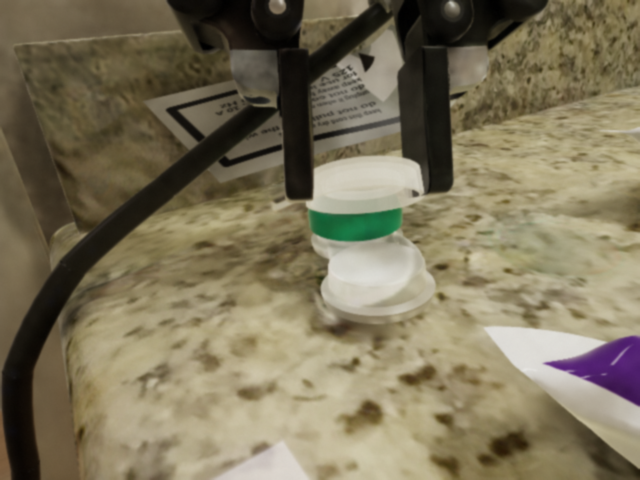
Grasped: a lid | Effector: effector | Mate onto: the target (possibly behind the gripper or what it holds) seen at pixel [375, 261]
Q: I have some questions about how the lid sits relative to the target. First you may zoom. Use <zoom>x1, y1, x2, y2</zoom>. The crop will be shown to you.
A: <zoom>250, 160, 470, 380</zoom>
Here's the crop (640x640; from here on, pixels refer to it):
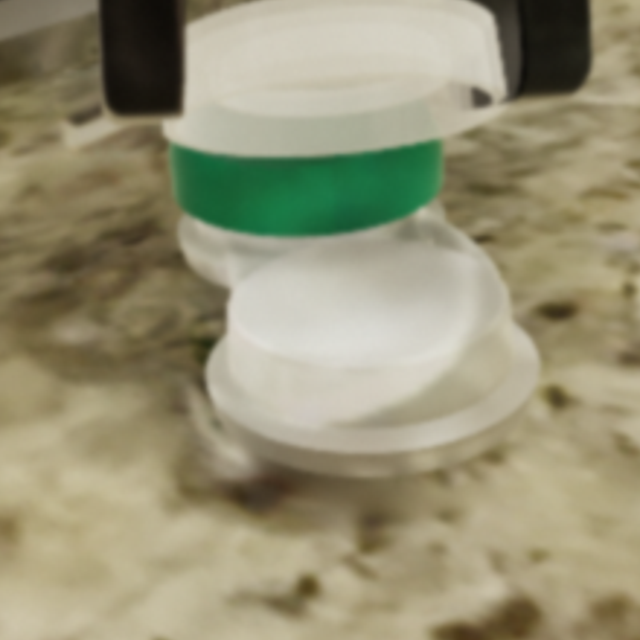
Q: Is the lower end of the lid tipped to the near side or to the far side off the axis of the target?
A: Near side
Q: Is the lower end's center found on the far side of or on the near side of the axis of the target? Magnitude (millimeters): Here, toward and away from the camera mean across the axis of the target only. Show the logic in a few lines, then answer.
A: Lower end at (333, 122), target at (366, 294)
Gap along the axis ≈ 16.5 mm
Pushed straight on, it lands at (341, 279)
Its miss has a component of 16.3 px to the far side
Scale that way ≈ 4.8 px/mm
Offset = 16.3 / 4.8 = 3.4 mm
=> 3.4 mm to the far side
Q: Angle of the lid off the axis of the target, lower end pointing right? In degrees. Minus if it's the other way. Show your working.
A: Lower end at (333, 122)
10 mm back along its center line: (325, 19)
If it were straight, that would be at (328, 18)
The difference has a component of 2.9 px left
At about 10.9 px/mm, that's 2.9 / 10.9 = 0.3 mm
Its top leans asin(0.3 / 10) = 2° that way, so its lower end points right
=> 2
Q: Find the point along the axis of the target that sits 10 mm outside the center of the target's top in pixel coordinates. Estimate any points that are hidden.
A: (361, 199)
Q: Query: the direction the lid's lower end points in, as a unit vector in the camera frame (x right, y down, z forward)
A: [0.06, 0.99, -0.16]
